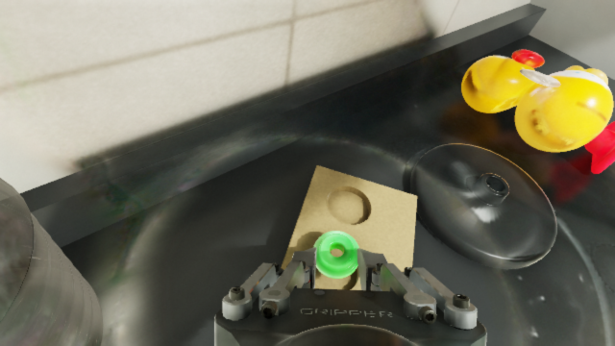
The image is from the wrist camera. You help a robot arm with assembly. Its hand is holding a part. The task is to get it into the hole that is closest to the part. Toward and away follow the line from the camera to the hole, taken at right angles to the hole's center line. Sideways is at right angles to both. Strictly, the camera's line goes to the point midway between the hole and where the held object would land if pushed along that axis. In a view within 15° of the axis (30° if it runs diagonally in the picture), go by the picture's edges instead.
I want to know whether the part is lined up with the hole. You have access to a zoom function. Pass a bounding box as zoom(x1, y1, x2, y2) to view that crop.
zoom(280, 210, 380, 310)
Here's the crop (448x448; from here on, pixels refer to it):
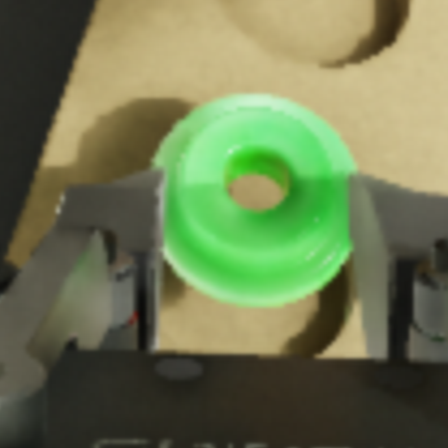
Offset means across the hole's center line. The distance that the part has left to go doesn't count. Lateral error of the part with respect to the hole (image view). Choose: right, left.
Left
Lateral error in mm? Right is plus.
-2.4 mm
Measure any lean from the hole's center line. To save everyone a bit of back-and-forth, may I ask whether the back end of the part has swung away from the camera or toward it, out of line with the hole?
Toward
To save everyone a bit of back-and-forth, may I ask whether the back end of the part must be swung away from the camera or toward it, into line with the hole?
Away
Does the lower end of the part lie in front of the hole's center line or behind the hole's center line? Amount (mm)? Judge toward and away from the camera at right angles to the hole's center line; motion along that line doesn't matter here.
Behind, 1.8 mm
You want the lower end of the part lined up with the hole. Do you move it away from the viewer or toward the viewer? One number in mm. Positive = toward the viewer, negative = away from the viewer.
1.8
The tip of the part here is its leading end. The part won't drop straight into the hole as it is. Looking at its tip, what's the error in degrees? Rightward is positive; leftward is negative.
+5.9°
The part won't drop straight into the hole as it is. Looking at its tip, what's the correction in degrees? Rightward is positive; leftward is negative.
-5.9°
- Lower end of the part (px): [253, 204]
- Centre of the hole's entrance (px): [245, 254]
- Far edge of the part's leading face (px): [295, 115]
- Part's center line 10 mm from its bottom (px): [255, 183]
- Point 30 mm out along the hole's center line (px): [287, 171]
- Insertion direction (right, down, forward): [-0.15, 0.62, 0.77]
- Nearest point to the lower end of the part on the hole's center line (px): [262, 220]
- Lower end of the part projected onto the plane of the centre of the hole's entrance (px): [236, 238]
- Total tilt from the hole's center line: 12.7 degrees
